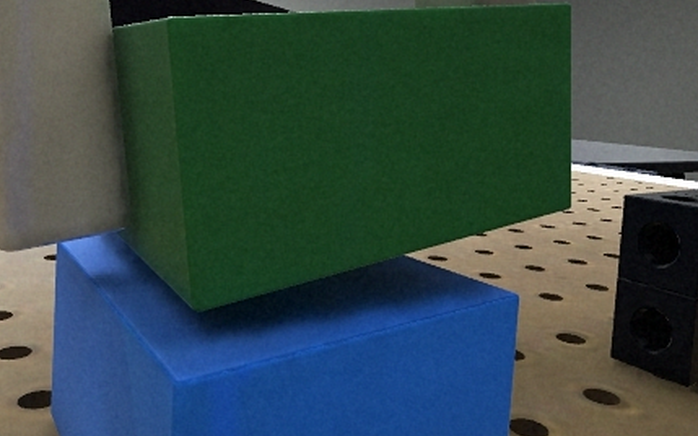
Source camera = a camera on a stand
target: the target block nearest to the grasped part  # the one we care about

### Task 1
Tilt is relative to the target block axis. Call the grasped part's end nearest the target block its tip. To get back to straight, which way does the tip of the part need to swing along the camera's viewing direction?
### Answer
Toward the camera
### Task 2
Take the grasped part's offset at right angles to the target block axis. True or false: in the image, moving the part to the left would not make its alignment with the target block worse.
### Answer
True
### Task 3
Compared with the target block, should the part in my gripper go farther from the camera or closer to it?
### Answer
It should go closer to the camera.
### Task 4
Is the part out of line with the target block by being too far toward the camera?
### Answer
No
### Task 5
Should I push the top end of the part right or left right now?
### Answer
Right
